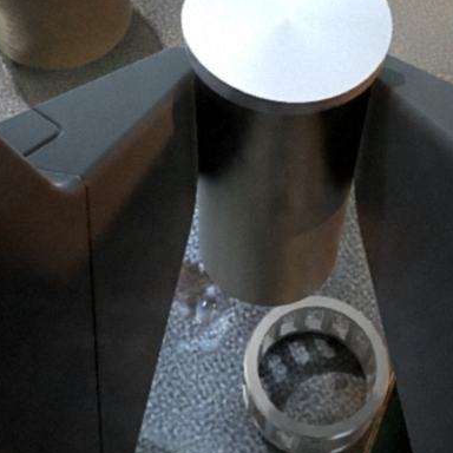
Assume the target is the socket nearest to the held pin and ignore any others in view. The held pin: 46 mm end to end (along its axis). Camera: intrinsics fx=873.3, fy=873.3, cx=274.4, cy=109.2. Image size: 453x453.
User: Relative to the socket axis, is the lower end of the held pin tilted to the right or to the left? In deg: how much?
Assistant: Right, 1°
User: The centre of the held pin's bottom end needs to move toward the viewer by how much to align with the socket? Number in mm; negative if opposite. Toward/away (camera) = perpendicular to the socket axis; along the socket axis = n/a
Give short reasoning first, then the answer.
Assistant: Lower end at (268, 245), socket at (317, 363)
Gap along the axis ≈ 31.5 mm
Pushed straight in, it lands at (260, 322)
Its miss has a component of 28.4 px away from the viewer
Scale that way ≈ 5.71 px/mm
Offset = 28.4 / 5.71 = 5.0 mm
Answer: 5.0
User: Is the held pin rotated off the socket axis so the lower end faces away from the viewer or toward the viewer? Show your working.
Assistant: If it were straight, the held pin would be seen about 25° from end-on
It's seen about 30° from end-on
Its upper end leans 30 - 25 = 5° away from the viewer, so its lower end points toward the viewer
Answer: Toward
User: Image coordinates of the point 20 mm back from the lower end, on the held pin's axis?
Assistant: (275, 163)
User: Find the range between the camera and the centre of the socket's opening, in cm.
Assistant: 15.4 cm
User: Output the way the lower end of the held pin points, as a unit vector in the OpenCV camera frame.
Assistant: [-0.05, 0.63, 0.78]
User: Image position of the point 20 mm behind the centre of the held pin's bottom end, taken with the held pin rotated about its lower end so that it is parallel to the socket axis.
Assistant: (276, 176)
